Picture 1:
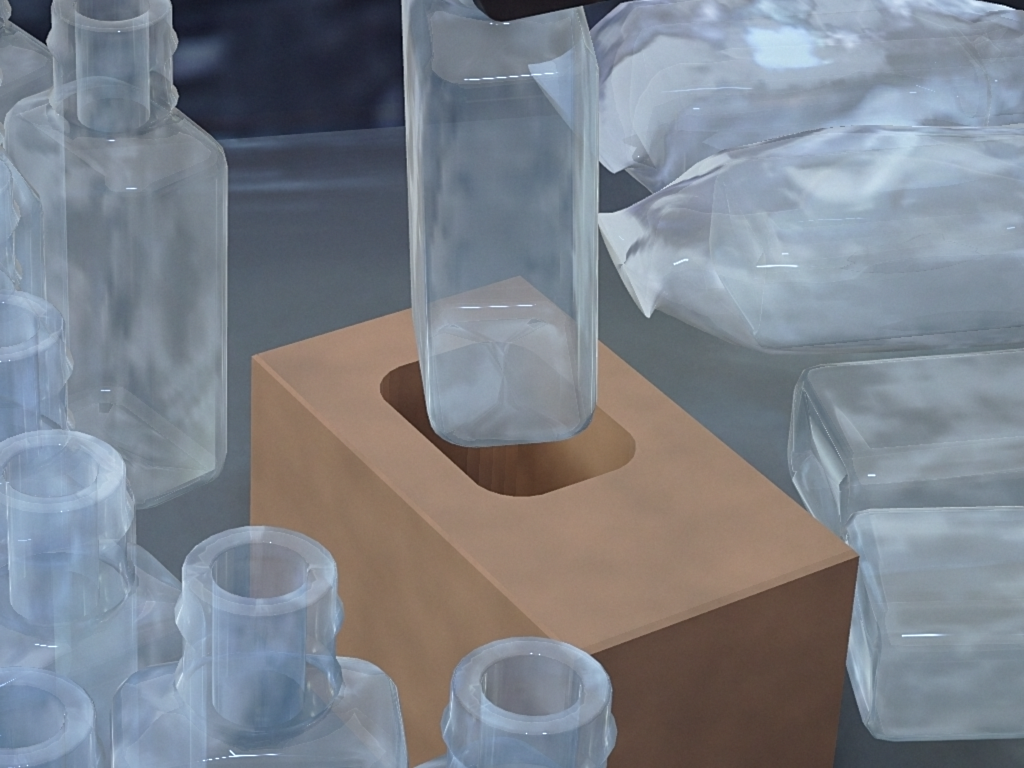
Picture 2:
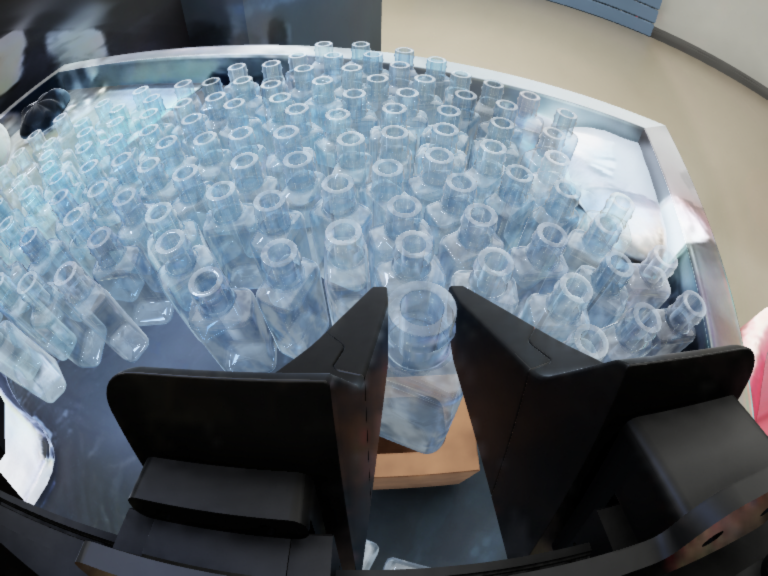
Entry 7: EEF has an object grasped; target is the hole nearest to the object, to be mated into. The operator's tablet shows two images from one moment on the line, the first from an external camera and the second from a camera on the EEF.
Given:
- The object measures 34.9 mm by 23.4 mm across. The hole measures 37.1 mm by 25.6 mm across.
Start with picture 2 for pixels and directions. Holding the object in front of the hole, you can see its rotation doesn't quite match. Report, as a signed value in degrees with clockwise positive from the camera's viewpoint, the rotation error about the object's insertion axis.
+27 degrees
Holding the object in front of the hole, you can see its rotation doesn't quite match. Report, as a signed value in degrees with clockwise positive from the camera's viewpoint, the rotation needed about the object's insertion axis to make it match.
-27 degrees
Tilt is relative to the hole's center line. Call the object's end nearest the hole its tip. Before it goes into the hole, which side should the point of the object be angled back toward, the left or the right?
It should be angled back toward the left.
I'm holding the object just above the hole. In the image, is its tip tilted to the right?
Yes
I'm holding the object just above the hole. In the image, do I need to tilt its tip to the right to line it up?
No
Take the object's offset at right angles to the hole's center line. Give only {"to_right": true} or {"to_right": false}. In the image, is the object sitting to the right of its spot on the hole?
{"to_right": true}
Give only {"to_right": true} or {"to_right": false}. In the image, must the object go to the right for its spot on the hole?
{"to_right": false}
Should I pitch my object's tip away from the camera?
Yes.
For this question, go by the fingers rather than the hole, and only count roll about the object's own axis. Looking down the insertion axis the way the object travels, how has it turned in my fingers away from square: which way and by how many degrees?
Clockwise, 25 degrees
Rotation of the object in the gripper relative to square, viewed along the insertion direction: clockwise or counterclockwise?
Clockwise
